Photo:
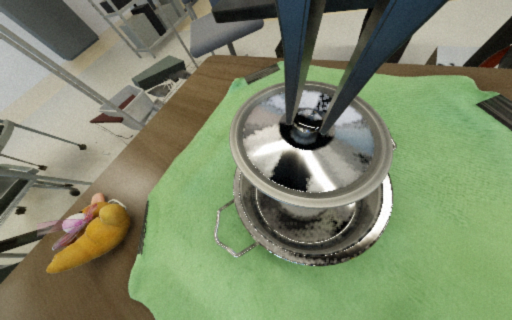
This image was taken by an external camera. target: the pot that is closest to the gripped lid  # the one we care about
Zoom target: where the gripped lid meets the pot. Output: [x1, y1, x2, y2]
[180, 0, 470, 290]
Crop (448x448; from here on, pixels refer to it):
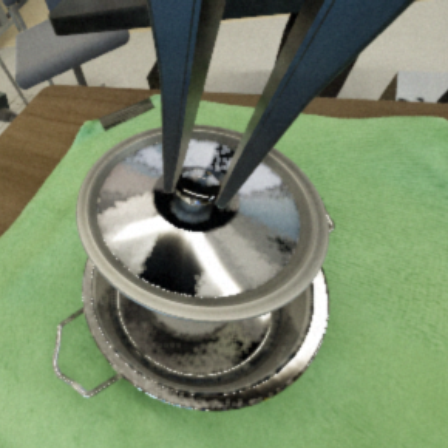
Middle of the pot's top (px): (187, 273)
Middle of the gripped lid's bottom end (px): (192, 203)
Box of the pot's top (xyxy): [81, 183, 331, 409]
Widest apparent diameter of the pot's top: 252 px
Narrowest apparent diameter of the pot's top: 224 px
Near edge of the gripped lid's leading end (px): (192, 304)
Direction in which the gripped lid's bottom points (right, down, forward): [0.07, 0.48, 0.88]
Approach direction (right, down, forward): [0.26, 0.45, 0.85]
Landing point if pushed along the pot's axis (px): (192, 224)
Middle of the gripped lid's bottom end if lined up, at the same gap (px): (187, 257)
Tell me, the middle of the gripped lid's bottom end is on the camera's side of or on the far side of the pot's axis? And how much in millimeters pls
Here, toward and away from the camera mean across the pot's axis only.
25.2 mm to the far side
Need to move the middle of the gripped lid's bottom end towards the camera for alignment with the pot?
Yes
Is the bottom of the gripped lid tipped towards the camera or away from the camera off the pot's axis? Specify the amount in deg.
2 deg towards
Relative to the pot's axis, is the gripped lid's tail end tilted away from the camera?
Yes
